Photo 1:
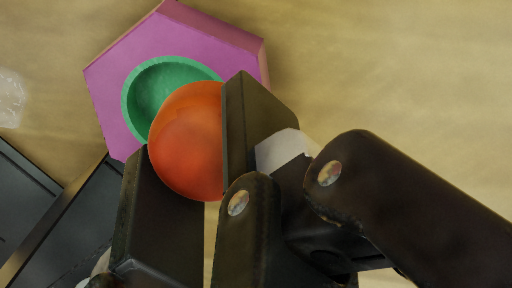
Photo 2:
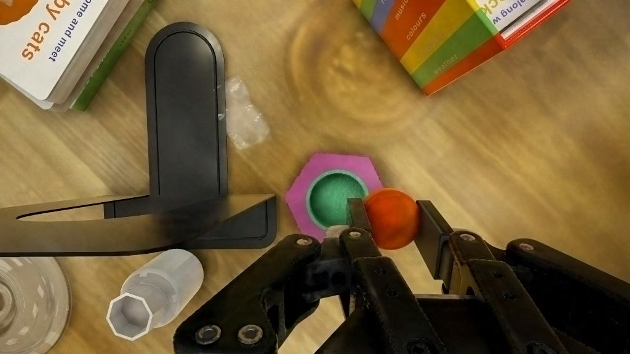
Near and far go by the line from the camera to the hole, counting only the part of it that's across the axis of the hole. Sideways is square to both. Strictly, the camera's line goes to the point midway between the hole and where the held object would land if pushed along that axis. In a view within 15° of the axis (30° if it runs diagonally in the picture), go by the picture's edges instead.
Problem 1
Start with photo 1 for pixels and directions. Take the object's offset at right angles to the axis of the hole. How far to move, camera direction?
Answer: 21 mm away from the camera.
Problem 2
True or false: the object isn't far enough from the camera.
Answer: True
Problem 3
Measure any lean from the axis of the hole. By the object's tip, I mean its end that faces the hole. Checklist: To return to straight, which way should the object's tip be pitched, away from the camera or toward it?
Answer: The tip should be pitched 2° toward the camera.
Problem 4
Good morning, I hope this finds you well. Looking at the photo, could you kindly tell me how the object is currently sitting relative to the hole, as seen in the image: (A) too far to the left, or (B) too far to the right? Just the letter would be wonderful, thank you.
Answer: B
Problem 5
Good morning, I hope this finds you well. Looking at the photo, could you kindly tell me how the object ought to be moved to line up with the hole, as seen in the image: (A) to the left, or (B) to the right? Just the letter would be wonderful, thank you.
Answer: A
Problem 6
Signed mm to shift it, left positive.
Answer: 12 mm
